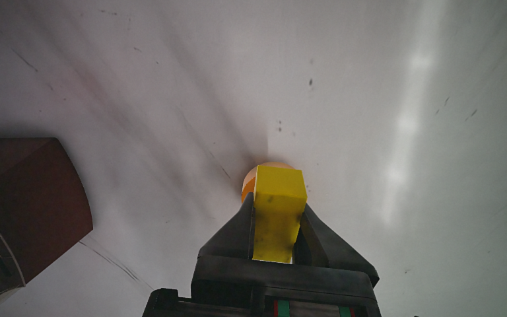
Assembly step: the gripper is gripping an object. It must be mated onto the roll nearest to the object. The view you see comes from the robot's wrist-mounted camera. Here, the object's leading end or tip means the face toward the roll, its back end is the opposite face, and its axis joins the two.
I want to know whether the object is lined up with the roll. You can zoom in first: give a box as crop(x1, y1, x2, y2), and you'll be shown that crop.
crop(200, 130, 370, 300)
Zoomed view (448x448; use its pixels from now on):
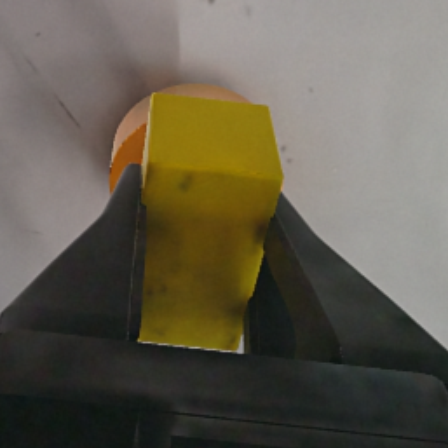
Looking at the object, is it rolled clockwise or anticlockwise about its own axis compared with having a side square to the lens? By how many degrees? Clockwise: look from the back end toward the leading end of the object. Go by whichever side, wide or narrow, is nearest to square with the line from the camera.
Clockwise, 9.8°
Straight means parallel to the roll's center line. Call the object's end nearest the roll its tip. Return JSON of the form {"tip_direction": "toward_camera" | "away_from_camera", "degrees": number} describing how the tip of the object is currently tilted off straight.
{"tip_direction": "toward_camera", "degrees": 3.1}
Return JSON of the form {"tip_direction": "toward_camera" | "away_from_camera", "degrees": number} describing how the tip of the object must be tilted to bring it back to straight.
{"tip_direction": "away_from_camera", "degrees": 3.1}
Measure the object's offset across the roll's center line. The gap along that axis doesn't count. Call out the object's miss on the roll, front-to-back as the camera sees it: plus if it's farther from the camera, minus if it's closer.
-9.8 mm
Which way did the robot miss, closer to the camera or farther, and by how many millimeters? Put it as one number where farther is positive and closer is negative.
-9.8 mm
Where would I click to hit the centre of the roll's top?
(195, 185)
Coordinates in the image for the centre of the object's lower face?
(194, 187)
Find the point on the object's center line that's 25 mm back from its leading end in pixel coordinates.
(196, 253)
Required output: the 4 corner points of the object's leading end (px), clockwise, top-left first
(151, 90), (269, 103), (230, 269), (129, 258)
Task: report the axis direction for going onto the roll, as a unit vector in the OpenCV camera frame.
[0.04, -0.45, 0.89]
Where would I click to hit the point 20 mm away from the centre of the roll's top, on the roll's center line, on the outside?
(197, 229)
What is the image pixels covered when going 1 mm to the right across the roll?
3.4
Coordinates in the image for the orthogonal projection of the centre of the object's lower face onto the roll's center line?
(197, 216)
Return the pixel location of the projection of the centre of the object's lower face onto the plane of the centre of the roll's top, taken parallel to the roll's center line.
(192, 157)
